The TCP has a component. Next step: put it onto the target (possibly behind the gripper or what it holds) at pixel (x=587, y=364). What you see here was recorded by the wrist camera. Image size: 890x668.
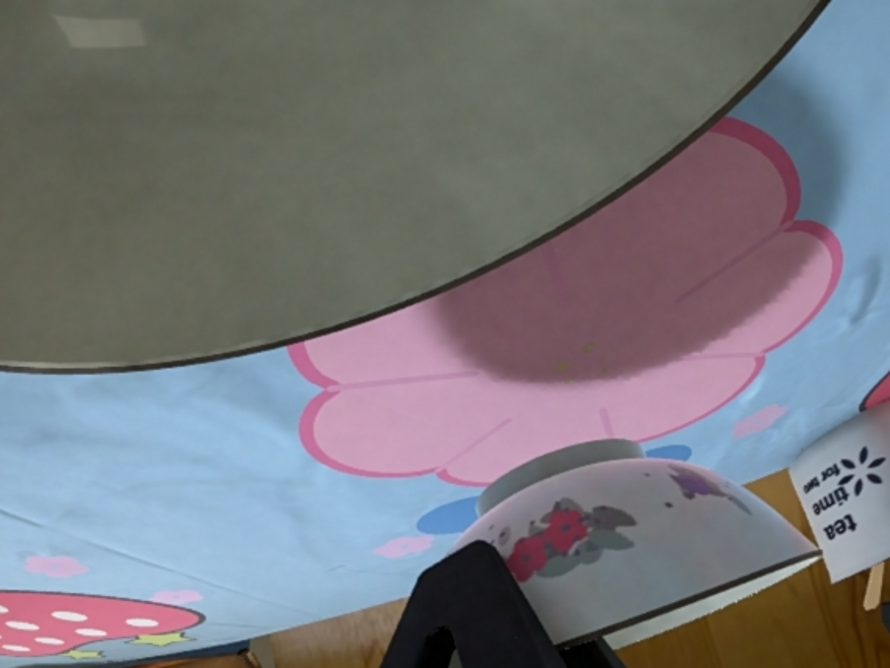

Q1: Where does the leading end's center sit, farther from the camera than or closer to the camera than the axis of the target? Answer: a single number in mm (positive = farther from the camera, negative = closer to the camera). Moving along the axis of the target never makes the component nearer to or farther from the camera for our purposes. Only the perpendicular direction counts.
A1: -12.9
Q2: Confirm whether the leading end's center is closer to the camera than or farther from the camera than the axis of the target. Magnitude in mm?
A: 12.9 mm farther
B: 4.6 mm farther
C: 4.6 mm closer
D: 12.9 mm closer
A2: D
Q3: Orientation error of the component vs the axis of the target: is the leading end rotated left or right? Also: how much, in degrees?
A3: 1° left
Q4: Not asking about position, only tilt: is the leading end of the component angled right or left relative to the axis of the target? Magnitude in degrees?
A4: 1° left
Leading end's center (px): (561,484)
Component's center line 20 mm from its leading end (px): (591,567)
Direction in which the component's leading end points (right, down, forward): [-0.28, -0.87, 0.42]
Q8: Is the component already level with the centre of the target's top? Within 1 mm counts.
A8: No
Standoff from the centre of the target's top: 33.6 mm
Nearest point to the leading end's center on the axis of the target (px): (631,477)
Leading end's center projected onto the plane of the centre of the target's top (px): (520,362)
